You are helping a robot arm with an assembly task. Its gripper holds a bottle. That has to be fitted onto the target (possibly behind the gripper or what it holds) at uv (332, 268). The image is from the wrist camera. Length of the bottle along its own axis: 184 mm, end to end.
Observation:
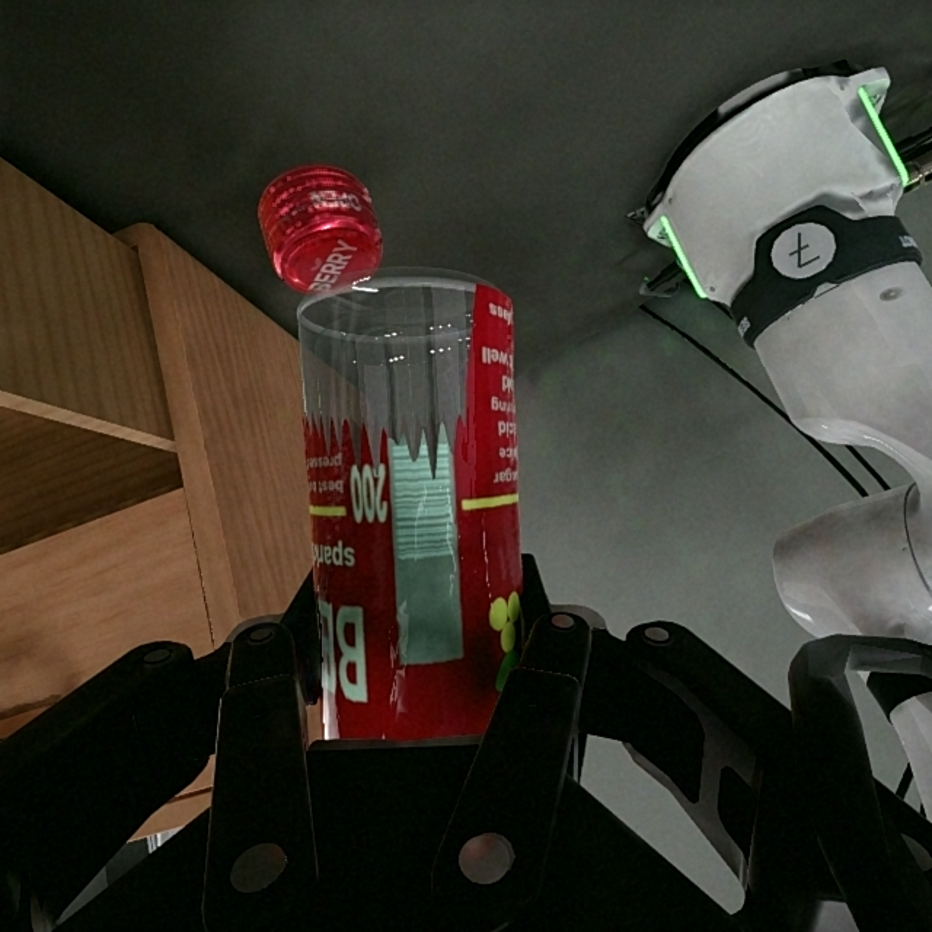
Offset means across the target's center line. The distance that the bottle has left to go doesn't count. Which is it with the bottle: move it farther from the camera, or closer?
Move it closer to the camera, 6 mm.
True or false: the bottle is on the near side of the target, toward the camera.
False
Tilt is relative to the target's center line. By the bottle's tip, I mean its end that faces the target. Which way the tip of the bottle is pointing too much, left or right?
It points too much to the right.
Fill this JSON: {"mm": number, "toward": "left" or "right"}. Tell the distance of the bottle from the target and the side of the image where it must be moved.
{"mm": 15, "toward": "left"}
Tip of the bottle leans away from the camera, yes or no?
No
